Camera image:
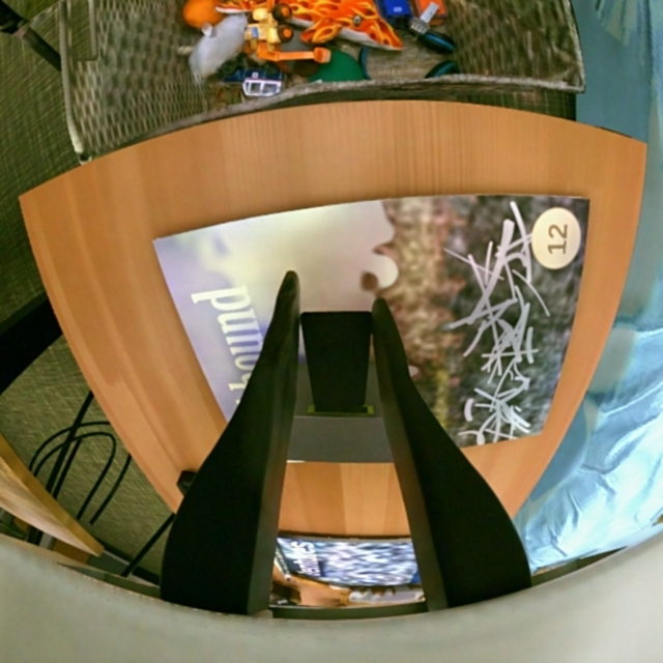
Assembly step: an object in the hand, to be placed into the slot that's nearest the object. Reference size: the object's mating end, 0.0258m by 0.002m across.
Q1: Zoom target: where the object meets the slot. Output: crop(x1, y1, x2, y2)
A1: crop(240, 250, 470, 480)
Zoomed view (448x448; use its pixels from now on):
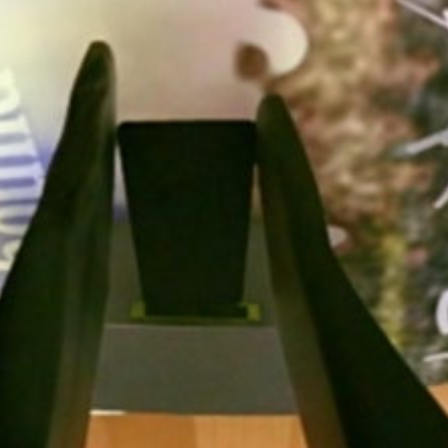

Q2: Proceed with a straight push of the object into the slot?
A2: Not yet. Tilt the object's back end 18° to the far side, pivoting on its leading end. Twist it 2° clockwise, as seen from its back end. Shift the object 3.8 mm to the far side. Then slide it straight in.

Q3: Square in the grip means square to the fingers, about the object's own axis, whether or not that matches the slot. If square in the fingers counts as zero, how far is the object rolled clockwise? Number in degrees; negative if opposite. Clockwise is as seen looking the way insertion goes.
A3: 0
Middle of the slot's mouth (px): (195, 311)
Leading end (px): (193, 301)
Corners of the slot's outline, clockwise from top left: (143, 303), (247, 305), (248, 318), (142, 316)
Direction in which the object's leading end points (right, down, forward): [0.04, 0.65, 0.76]
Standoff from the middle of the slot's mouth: 7.3 mm
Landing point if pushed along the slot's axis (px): (193, 321)
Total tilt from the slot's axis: 18°
